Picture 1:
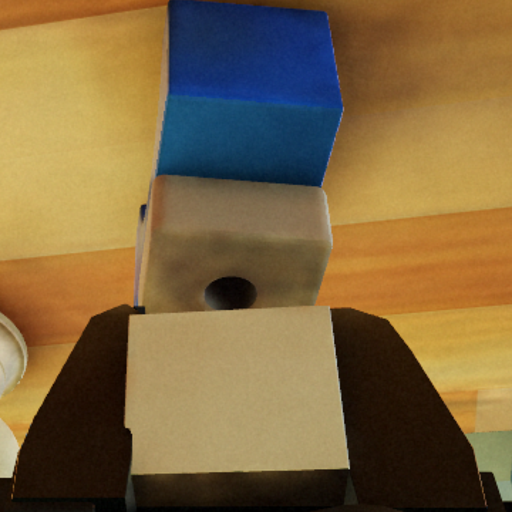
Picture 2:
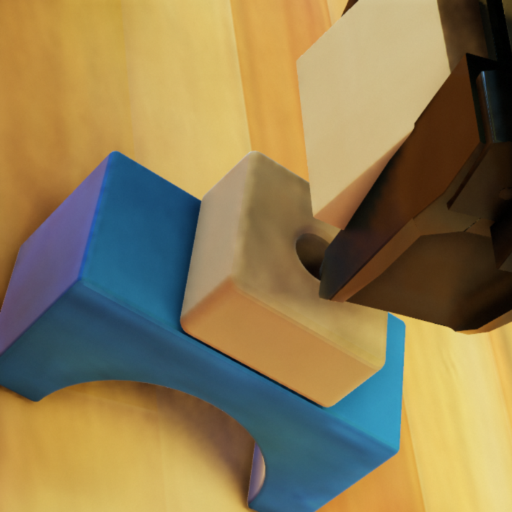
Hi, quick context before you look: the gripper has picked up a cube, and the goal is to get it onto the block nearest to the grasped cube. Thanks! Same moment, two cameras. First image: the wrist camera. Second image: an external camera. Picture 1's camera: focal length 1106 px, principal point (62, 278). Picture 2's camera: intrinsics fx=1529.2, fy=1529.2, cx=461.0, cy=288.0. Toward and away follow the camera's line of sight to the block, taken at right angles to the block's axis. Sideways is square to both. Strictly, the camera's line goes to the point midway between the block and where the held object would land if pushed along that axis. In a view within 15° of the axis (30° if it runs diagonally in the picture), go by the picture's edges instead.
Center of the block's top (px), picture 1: (230, 295)
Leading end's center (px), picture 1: (232, 370)
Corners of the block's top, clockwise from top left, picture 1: (151, 226), (336, 241), (301, 357), (135, 343)
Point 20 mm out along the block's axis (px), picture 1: (234, 386)
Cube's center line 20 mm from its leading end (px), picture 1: (236, 477)
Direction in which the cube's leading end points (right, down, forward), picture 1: [0.07, -0.72, 0.69]
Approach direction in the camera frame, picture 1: [0.07, -0.72, 0.69]
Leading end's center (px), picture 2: (381, 172)
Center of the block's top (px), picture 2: (319, 255)
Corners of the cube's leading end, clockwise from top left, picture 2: (295, 60), (440, 134), (468, 284), (312, 217)
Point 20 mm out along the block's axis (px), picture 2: (402, 183)
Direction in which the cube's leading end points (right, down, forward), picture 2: [-0.67, 0.51, 0.54]
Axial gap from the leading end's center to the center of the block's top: 20.3 mm
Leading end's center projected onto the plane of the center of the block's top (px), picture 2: (297, 246)
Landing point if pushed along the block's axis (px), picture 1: (228, 278)
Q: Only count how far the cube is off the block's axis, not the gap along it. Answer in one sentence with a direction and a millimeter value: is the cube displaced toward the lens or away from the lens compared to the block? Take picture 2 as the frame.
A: It is displaced 2.9 mm toward the lens.
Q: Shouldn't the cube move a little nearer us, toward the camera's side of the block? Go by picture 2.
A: No
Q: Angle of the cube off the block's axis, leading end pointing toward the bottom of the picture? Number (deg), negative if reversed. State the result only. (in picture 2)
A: 0
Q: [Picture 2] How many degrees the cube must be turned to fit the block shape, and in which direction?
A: 11° clockwise
